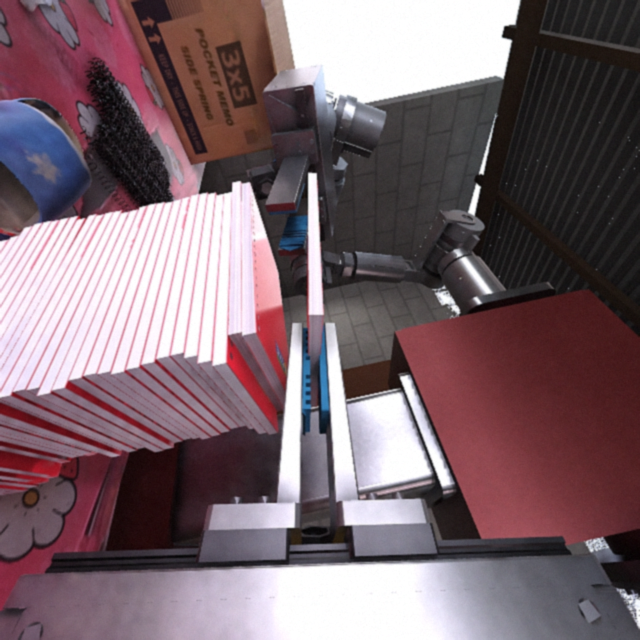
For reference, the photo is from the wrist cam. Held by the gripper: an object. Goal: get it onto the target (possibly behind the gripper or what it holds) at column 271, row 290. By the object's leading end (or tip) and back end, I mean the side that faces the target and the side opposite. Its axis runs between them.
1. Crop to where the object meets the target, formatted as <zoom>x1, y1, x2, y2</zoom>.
<zoom>130, 130, 490, 490</zoom>
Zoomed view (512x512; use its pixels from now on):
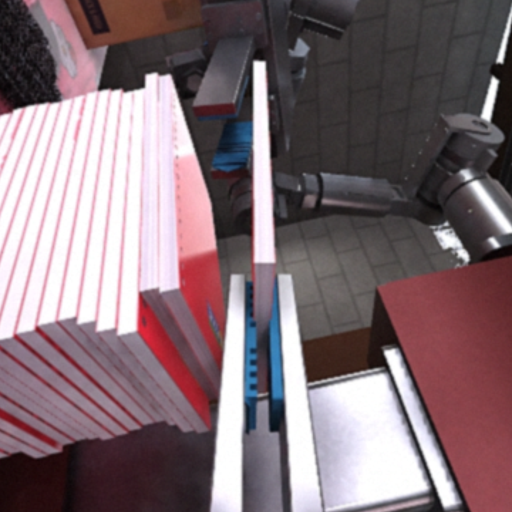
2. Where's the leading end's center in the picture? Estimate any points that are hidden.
(252, 216)
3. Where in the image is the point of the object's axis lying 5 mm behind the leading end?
(264, 216)
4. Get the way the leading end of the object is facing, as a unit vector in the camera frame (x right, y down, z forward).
[-1.00, -0.01, -0.05]
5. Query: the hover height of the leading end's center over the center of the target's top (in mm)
23.3
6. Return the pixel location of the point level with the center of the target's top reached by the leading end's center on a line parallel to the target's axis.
(201, 227)
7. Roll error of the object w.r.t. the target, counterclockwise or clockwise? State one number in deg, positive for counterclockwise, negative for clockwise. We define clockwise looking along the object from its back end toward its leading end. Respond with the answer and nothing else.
-1
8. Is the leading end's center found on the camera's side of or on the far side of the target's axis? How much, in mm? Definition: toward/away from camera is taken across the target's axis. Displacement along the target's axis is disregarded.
Can't tell exactly from this view: somewhere between 4.0 mm to the camera's side and 17.0 mm to the far side. A closer look or another angle would help.
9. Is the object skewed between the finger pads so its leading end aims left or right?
Left
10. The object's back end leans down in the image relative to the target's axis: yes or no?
Yes
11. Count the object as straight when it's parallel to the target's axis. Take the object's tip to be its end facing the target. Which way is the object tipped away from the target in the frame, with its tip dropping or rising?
rising
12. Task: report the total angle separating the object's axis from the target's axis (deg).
13
